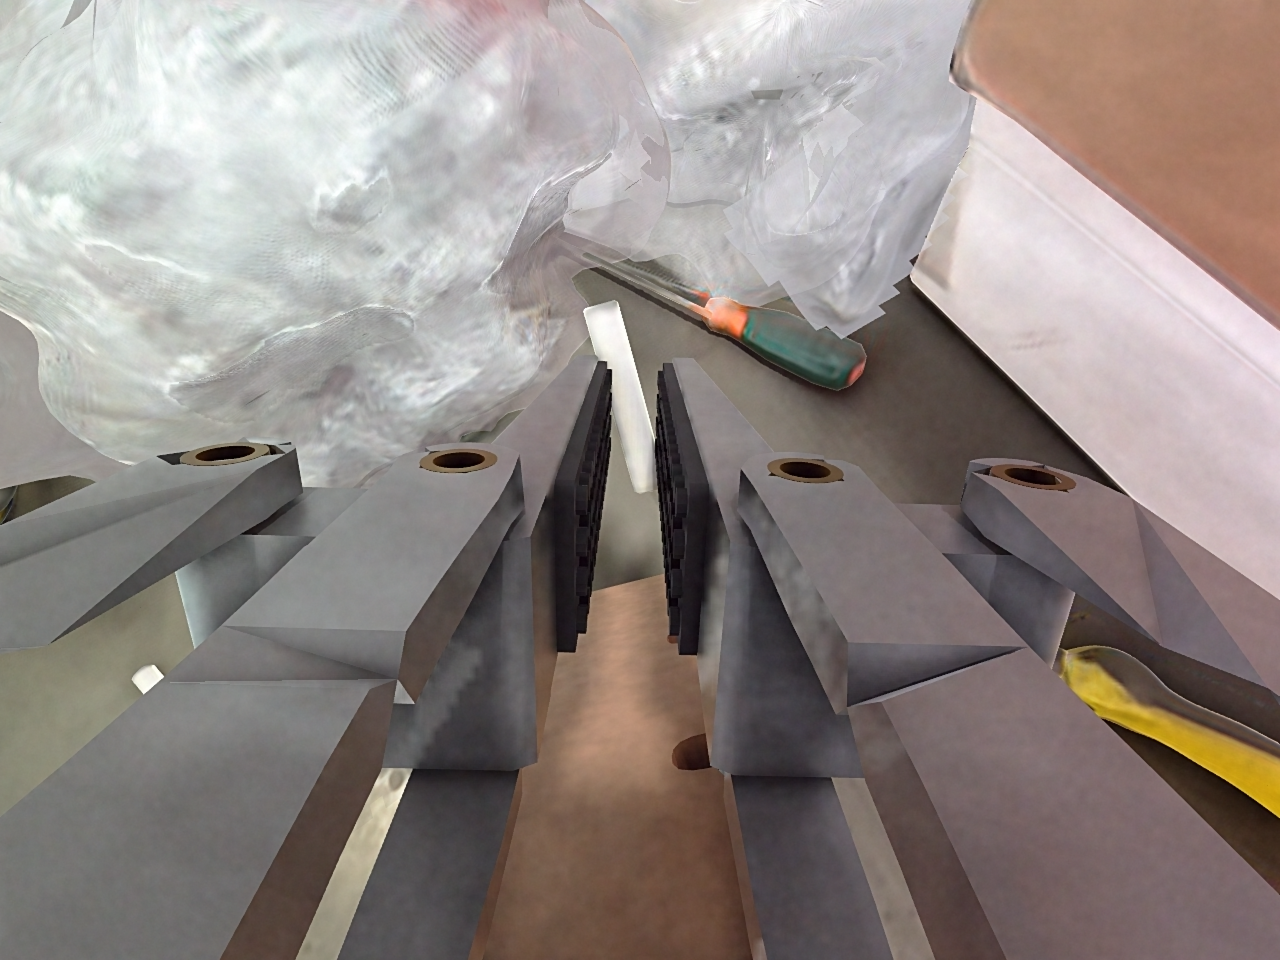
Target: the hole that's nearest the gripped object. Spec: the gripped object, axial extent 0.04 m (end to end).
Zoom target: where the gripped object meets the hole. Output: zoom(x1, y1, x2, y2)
zoom(490, 340, 880, 730)
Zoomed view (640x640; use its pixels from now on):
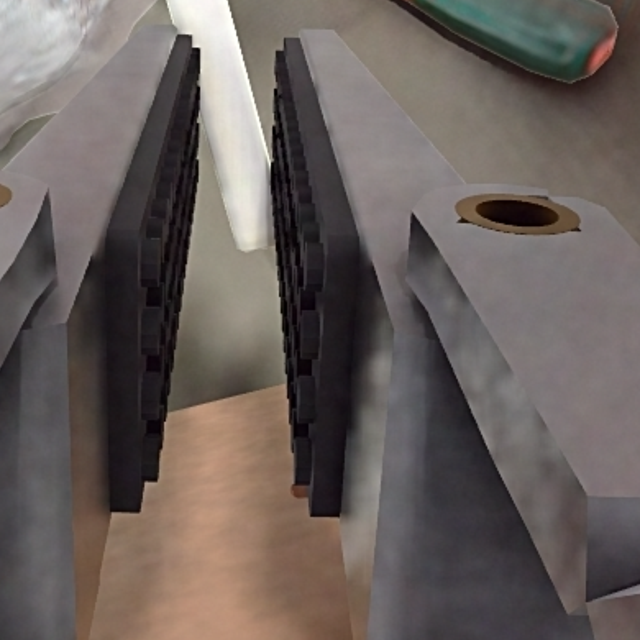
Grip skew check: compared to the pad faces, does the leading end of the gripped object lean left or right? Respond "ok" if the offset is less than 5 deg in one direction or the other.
right
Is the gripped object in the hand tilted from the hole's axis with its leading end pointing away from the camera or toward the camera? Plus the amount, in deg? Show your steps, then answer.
If it were straight, the gripped object would be seen about 84° from end-on
It's seen about 74° from end-on
Its back end leans 84 - 74 = 10° toward the camera, so its leading end points away from the camera
So: away, 10 deg
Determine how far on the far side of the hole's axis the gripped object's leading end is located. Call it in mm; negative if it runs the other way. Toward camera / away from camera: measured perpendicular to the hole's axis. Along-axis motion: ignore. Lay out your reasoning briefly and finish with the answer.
Leading end at [263, 243], hole at [327, 482]
Gap along the axis ≈ 35.4 mm
Pushed straight in, it lands at [328, 491]
Its miss has a component of 9.5 px toward the camera
Scale that way ≈ 2.48 px/mm
Offset = 9.5 / 2.48 = 3.8 mm
So: -3.8
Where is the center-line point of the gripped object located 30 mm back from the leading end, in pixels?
[203, 24]
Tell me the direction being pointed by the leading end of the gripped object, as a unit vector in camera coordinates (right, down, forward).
[0.26, 0.93, 0.26]
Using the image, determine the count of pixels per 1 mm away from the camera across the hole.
2.4
